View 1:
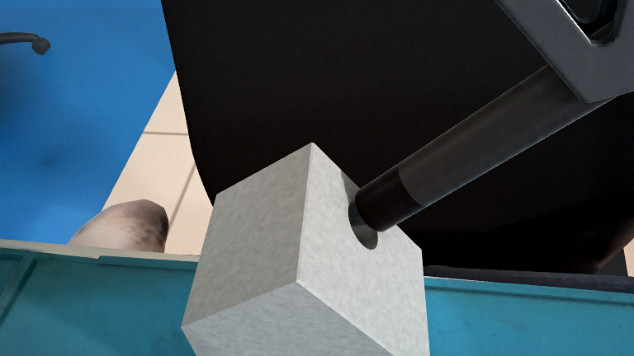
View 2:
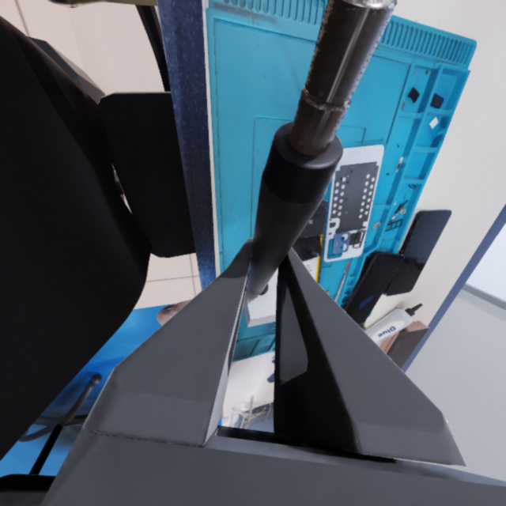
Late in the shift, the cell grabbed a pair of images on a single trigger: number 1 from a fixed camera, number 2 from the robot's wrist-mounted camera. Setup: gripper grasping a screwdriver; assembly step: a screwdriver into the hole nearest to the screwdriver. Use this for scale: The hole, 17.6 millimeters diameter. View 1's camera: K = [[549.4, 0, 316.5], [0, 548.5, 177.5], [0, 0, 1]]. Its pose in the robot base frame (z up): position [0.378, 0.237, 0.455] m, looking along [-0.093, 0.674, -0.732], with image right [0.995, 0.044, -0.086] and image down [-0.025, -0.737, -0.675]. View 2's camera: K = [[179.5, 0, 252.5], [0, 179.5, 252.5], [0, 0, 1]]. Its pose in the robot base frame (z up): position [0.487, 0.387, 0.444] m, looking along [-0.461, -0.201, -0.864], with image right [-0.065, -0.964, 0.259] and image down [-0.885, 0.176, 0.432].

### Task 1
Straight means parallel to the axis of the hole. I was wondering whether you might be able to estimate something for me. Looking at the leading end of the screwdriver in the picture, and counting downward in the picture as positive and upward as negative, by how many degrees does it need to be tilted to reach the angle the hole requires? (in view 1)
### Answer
-7°
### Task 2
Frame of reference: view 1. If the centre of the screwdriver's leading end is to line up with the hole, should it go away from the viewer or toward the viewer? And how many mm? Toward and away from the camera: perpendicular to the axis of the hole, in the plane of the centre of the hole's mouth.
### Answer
3.1 mm toward
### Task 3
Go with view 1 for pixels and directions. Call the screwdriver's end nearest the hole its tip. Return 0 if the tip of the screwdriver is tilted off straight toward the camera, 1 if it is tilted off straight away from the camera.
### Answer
1
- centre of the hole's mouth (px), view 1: (363, 224)
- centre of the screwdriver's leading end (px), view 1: (369, 211)
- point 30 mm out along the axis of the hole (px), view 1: (443, 190)
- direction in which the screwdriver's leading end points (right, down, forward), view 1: [-0.70, 0.50, 0.51]
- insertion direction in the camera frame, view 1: [-0.78, 0.40, 0.48]
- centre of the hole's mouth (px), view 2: (259, 286)
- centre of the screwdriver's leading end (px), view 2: (255, 286)
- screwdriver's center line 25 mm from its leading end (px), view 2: (257, 280)
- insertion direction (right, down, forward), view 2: [-0.08, 0.50, 0.86]
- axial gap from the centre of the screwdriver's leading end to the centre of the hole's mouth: 2.8 mm
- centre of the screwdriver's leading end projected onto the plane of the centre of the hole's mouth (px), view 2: (255, 287)
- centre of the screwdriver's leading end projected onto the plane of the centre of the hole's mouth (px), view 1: (363, 214)
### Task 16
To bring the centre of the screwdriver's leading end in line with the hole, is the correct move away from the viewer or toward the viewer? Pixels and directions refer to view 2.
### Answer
away
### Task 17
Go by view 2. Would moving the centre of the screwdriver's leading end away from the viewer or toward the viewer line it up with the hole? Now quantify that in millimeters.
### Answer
2.4 mm away
